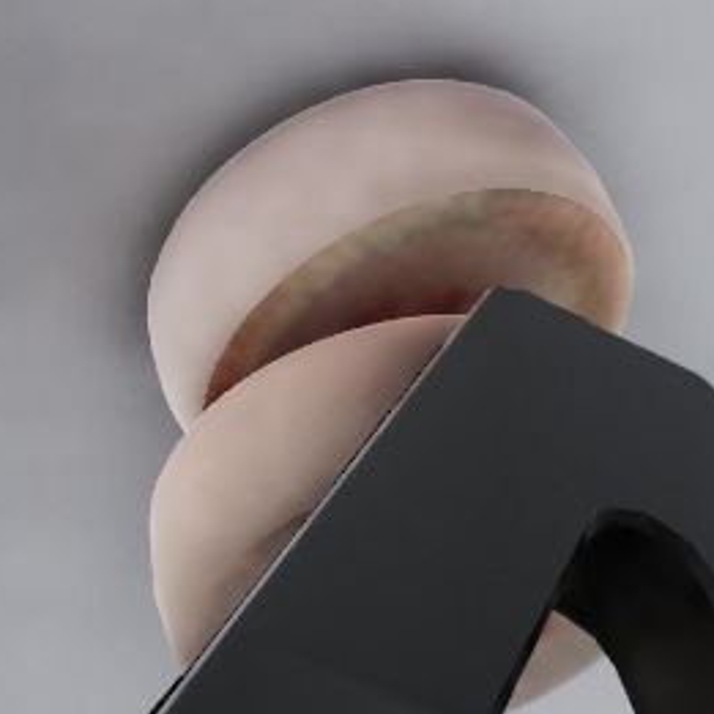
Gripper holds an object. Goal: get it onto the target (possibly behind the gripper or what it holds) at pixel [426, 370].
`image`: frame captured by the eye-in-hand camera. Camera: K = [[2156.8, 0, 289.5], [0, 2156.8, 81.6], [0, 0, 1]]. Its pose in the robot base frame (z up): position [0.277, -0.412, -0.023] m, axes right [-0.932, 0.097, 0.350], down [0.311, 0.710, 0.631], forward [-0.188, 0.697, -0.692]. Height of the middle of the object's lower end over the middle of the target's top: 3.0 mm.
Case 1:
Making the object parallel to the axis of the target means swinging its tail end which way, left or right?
right
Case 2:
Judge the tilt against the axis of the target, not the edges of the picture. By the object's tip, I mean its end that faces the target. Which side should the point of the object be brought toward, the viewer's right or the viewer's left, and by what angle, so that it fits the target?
The viewer's left, 8°
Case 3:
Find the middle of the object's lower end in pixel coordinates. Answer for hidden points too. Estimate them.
(386, 461)
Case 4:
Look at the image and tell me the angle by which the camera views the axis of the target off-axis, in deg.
55
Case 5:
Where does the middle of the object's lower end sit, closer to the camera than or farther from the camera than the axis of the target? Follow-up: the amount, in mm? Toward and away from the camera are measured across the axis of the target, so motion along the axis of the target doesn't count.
1 mm farther
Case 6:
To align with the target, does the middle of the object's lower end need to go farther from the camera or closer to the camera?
closer
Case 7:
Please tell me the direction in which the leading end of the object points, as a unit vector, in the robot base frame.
[-0.15, -0.01, -0.99]
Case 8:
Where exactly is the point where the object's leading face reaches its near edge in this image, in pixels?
(312, 325)
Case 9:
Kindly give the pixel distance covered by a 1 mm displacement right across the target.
18.6
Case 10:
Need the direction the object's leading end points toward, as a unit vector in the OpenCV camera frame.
[-0.21, -0.68, 0.70]
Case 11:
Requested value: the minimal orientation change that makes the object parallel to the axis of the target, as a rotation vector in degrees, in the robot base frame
[1, -8, 0]
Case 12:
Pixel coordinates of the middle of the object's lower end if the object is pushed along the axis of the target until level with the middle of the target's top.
(366, 420)
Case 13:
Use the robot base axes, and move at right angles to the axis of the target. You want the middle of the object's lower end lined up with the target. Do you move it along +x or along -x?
-x
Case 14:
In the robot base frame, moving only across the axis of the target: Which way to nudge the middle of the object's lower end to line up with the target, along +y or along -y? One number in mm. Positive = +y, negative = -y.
-2
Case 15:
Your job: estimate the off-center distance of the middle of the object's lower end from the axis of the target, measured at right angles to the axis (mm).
4
